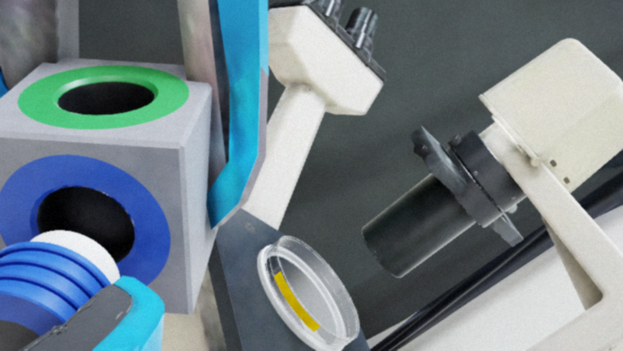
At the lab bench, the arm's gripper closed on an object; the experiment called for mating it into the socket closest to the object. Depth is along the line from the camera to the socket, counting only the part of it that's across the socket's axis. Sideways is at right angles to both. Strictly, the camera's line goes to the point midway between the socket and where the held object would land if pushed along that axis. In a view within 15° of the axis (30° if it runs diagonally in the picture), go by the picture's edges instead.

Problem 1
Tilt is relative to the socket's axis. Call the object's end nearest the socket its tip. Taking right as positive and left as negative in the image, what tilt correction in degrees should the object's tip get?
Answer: -4°

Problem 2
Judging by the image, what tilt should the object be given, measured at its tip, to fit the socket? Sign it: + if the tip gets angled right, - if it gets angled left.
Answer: -4°

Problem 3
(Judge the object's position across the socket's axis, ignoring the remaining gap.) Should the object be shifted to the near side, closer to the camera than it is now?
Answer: Yes

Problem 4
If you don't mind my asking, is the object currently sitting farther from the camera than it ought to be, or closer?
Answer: farther

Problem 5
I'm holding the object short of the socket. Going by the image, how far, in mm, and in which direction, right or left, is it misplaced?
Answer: 3.3 mm, right

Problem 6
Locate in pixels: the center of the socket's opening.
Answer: [84, 231]

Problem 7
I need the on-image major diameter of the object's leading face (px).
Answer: 103 px

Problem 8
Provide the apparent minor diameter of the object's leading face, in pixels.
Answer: 78 px

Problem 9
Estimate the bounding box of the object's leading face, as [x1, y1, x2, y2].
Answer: [22, 229, 121, 312]

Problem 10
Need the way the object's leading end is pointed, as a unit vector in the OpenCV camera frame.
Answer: [0.08, -0.44, 0.90]

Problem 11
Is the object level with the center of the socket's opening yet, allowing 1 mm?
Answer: No

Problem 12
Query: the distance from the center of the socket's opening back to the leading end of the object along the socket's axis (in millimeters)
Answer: 15.3 mm

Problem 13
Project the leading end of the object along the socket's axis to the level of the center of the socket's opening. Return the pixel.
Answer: [88, 244]
